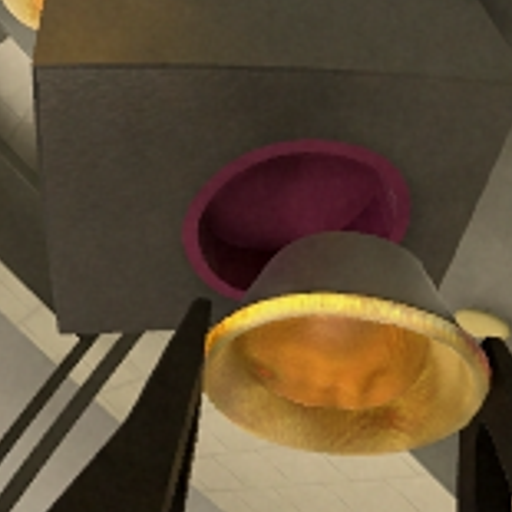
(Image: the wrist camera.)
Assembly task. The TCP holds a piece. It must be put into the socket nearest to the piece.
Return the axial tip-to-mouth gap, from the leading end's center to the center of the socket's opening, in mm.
24.0
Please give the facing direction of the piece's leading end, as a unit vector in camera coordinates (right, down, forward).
[0.01, -0.81, 0.59]
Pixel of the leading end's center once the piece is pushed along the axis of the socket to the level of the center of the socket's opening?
x=320, y=194
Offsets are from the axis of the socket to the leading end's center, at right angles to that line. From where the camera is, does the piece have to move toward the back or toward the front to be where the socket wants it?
back
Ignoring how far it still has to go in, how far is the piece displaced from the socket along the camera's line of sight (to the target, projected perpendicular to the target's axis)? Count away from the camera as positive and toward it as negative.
-9.0 mm
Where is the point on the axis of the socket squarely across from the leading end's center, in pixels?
x=317, y=317
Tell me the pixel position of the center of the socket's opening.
x=297, y=230
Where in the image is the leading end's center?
x=344, y=282
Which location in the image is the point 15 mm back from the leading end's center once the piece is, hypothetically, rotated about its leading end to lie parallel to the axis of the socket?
x=361, y=347
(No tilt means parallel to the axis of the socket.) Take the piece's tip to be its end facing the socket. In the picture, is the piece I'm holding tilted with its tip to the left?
No
